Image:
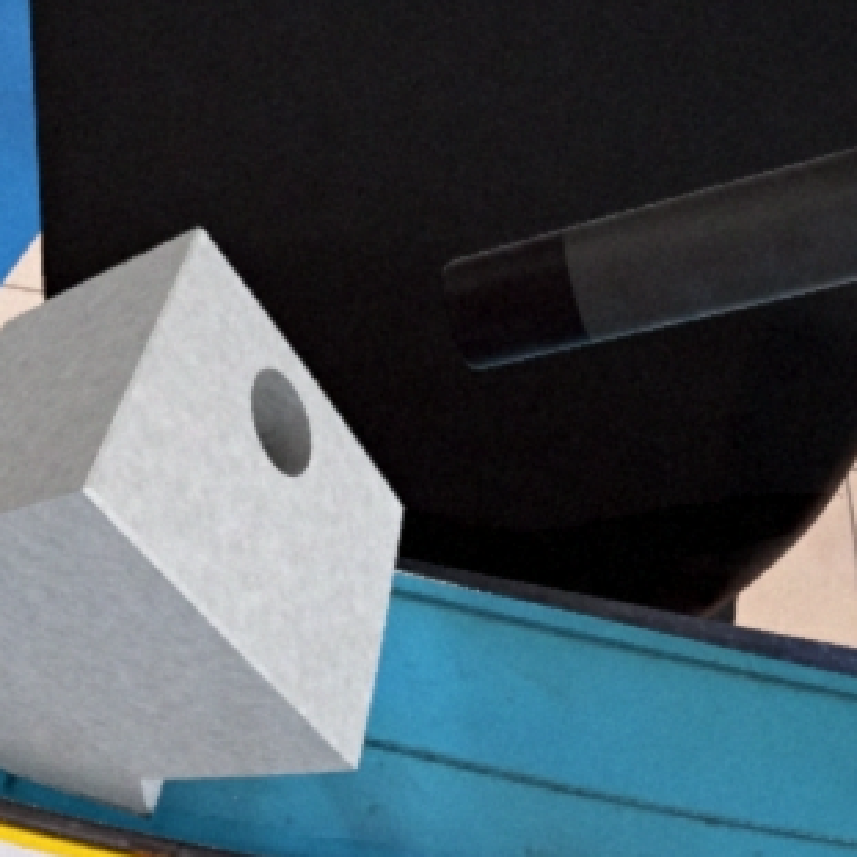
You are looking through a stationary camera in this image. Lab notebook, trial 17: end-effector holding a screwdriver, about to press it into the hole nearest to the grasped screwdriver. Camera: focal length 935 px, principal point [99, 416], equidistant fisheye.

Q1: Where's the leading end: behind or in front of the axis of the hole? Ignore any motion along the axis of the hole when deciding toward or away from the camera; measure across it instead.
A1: behind

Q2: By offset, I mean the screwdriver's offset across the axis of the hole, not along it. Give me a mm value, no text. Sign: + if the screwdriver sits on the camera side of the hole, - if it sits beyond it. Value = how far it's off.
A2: -9.1

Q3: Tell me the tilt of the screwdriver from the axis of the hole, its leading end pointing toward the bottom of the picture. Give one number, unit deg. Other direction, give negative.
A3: -4

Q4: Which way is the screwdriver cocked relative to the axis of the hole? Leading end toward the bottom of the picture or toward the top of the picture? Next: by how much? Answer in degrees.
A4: up, 4°
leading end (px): [459, 316]
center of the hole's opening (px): [282, 422]
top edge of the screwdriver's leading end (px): [445, 262]
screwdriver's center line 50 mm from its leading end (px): [781, 233]
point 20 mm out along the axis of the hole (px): [396, 386]
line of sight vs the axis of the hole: 61°
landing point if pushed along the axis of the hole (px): [294, 373]
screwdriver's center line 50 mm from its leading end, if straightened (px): [773, 206]
